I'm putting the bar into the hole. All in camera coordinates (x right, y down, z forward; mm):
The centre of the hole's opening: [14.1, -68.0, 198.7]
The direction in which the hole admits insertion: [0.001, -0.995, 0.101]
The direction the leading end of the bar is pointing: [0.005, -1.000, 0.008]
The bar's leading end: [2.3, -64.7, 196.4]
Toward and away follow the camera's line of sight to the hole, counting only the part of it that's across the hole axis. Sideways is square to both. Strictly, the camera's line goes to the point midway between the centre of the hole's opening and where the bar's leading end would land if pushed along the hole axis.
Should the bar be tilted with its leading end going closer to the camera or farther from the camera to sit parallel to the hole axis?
Farther
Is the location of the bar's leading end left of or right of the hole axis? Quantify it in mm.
Left, 11.7 mm
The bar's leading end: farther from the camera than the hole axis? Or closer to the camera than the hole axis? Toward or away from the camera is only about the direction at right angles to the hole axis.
Closer
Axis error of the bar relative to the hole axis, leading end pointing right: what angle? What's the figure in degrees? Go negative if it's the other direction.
0
